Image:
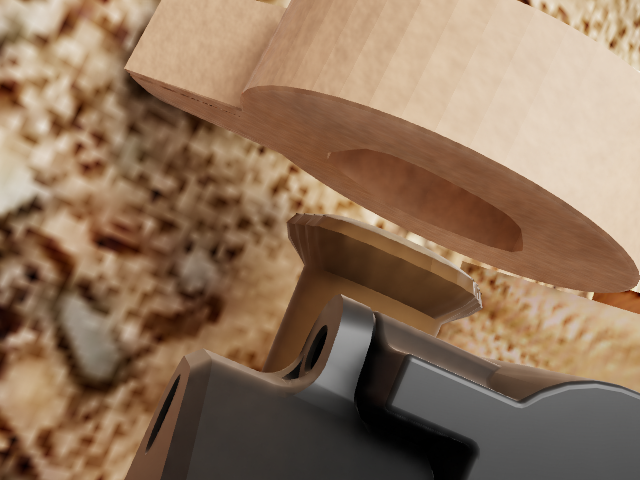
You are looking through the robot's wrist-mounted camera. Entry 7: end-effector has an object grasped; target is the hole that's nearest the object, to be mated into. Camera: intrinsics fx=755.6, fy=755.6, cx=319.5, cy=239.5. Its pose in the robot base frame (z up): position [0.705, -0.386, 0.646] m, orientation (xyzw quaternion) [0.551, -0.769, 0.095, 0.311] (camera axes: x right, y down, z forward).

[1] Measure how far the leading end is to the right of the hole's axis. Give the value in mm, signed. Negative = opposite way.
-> -2.6
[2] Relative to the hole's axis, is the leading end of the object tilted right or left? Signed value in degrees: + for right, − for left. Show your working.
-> Leading end at (396, 239)
10 mm back along its center line: (380, 276)
If it were straight, that would be at (378, 275)
The difference has a component of 2.1 px right
At about 4.13 px/mm, that's 2.1 / 4.13 = 0.5 mm
Its back end leans asin(0.5 / 10) = 3° that way, so its leading end points left
Final answer: -3
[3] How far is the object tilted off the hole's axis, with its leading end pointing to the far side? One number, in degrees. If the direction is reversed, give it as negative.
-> -1
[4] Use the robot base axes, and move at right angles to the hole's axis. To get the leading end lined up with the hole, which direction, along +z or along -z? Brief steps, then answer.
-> Move right ≈ 2.6 mm, along [-0.54, -0.49, 0.68]
Move to the far side ≈ 7.1 mm, along [-0.50, -0.46, -0.73]
z: 2.6 × 0.68 + 7.1 × -0.73 = -3.4 mm
Final answer: -z
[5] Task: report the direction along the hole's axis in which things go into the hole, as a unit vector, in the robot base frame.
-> [0.68, -0.74, 0.00]
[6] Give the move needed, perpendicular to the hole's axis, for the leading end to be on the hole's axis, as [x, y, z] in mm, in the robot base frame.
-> [-5.0, -4.6, -3.4]
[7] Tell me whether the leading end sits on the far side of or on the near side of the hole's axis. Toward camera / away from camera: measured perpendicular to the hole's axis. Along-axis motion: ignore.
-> Near side
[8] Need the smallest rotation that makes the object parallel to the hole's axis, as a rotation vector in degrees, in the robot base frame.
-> [-1, -1, -3]
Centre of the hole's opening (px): (426, 200)
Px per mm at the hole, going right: 3.9
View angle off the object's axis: 82°
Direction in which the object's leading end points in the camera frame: [0.40, -0.91, 0.10]
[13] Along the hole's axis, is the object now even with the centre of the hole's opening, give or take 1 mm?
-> No
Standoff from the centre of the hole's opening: 13.6 mm
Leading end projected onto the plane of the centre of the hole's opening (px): (420, 190)
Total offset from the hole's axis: 7.6 mm
